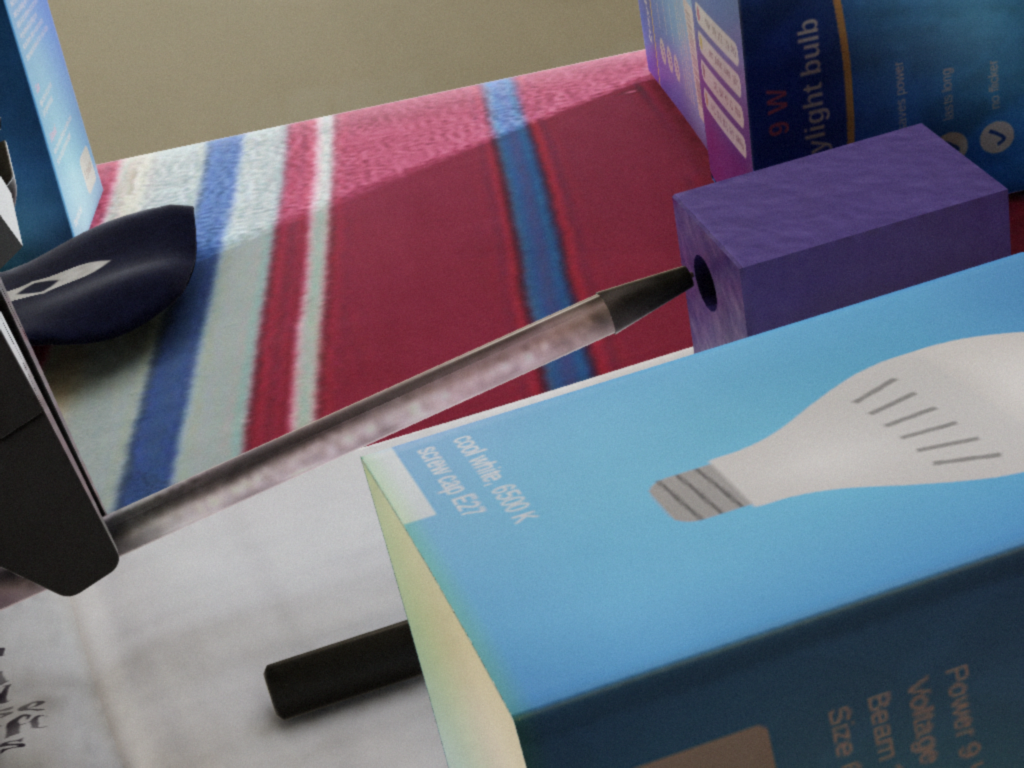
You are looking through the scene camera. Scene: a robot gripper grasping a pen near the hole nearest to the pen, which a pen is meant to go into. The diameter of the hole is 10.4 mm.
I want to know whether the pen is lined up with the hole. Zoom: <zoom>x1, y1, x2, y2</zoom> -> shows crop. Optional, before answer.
<zoom>500, 210, 740, 450</zoom>
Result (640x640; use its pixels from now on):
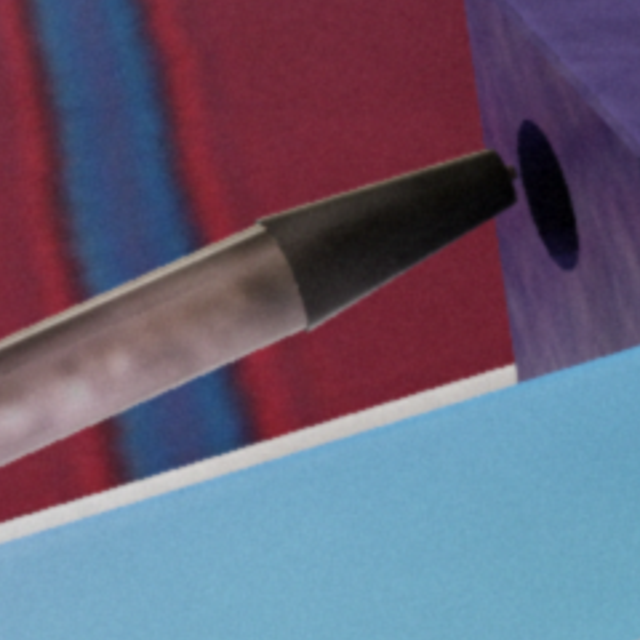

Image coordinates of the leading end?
(516, 169)

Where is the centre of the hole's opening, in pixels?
(547, 196)

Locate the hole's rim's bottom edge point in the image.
(570, 273)

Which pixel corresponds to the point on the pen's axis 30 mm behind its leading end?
(100, 358)

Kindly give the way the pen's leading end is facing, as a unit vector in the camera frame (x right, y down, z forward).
[0.90, -0.41, 0.12]

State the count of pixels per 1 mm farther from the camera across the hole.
4.1

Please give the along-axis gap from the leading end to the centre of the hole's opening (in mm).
2 mm

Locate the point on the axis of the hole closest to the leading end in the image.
(514, 206)

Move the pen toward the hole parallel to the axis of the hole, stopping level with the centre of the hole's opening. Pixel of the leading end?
(550, 159)

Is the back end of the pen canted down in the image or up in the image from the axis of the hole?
down

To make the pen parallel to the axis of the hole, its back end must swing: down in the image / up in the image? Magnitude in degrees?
up, 8°

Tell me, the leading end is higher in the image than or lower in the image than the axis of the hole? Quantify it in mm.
higher, 2 mm

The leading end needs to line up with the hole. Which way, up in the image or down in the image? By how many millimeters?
down, 2 mm

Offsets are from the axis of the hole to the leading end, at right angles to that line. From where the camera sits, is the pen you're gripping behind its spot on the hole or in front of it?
In front
